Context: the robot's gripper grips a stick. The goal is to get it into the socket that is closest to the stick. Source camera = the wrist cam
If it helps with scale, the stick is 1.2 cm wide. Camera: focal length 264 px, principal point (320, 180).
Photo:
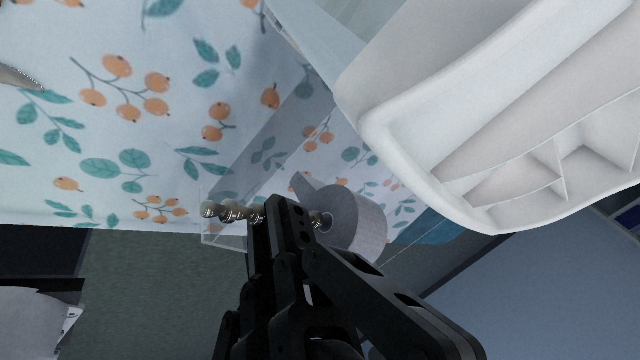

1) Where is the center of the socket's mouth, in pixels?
(325, 222)
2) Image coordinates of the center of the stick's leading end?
(317, 220)
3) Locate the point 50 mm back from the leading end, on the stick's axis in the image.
(255, 213)
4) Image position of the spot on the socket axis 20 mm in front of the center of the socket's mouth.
(303, 215)
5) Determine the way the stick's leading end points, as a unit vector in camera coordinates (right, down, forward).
[0.66, 0.18, 0.73]
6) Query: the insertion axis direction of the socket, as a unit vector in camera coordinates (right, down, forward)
[0.68, 0.32, 0.65]
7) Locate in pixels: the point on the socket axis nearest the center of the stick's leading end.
(322, 221)
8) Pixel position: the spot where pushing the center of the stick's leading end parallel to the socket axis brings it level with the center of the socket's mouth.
(321, 221)
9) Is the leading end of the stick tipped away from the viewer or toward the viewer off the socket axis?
away
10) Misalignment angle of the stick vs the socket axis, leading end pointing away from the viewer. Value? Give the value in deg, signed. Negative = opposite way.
5.3
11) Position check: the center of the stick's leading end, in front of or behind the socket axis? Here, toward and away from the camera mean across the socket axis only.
behind
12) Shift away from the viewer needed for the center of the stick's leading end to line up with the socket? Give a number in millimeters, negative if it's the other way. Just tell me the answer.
-4
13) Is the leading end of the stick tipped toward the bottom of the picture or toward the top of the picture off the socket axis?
up
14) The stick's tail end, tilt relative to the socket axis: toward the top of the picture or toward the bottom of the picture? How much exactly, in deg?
down, 7.9°
